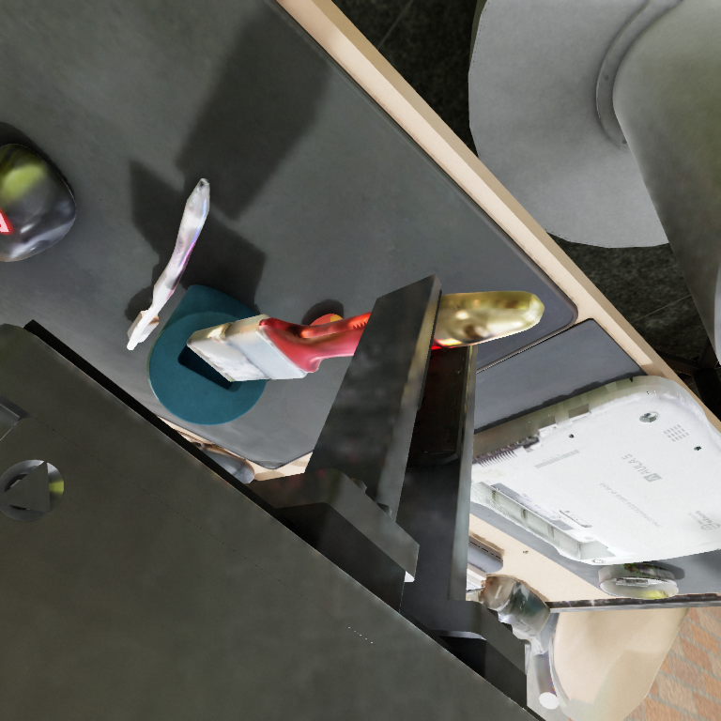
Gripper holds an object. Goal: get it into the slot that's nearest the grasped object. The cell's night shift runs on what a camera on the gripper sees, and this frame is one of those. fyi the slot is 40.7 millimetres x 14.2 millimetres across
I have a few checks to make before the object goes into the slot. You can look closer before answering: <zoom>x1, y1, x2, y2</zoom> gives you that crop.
<zoom>100, 220, 380, 500</zoom>
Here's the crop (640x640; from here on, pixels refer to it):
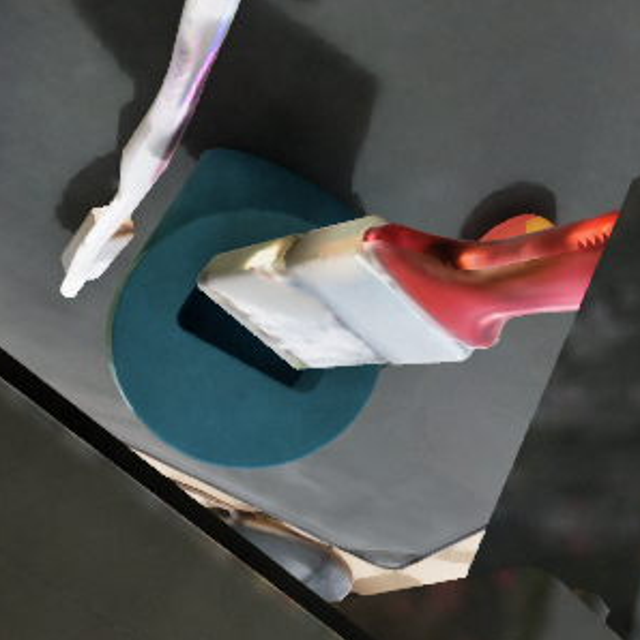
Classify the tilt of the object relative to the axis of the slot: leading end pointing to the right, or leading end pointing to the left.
left
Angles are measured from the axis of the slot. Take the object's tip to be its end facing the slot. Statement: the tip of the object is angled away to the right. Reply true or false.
false
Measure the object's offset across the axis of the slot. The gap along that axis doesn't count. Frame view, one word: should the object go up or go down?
down
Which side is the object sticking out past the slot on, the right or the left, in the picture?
left
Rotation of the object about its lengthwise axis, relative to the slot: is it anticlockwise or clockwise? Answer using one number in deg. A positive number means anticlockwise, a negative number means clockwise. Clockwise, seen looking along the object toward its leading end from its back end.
-8
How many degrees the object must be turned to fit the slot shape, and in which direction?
8° counterclockwise
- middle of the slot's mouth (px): (256, 338)
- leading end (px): (255, 314)
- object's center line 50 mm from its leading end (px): (360, 297)
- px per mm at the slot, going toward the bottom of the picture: 3.7
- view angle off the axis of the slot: 9 deg
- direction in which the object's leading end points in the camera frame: [-0.71, 0.07, 0.70]
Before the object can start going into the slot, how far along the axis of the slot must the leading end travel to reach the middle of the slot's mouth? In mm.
Hard to tell from nearly end-on: probably 3 to 33 mm. A side view would help.
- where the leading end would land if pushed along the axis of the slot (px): (250, 314)
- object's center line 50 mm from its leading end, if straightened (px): (293, 312)
